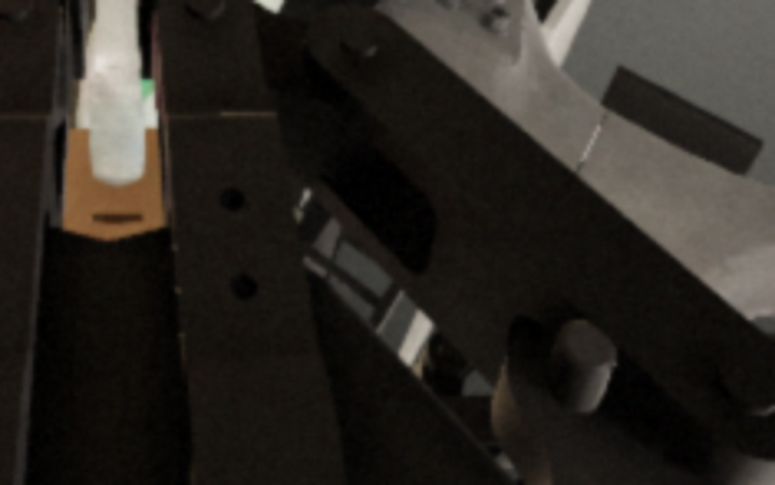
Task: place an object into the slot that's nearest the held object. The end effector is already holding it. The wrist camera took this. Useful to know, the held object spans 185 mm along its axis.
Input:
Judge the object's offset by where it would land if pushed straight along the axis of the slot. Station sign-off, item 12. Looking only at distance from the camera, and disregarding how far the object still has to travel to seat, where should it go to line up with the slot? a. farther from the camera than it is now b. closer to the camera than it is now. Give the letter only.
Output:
a

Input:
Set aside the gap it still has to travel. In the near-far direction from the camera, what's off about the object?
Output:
It's too near the camera.
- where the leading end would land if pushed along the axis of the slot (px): (120, 232)
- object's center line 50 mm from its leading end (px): (116, 99)
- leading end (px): (117, 182)
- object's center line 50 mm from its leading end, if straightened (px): (111, 75)

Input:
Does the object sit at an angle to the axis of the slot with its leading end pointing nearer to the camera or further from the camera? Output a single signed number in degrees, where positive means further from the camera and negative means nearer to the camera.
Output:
6.6

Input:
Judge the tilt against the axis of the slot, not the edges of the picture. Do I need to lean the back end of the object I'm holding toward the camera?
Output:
No.
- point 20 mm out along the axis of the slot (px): (114, 183)

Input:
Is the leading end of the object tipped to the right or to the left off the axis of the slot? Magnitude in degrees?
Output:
left, 1.0°
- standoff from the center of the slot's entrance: 27.8 mm
